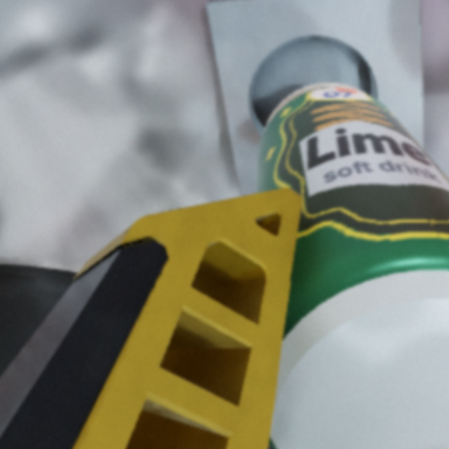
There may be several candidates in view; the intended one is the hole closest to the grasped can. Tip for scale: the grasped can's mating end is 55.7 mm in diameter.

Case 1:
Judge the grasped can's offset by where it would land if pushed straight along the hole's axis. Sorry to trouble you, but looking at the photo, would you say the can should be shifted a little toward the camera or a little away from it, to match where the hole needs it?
toward
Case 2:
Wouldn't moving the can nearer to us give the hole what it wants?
Yes
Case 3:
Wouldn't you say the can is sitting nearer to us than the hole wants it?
No
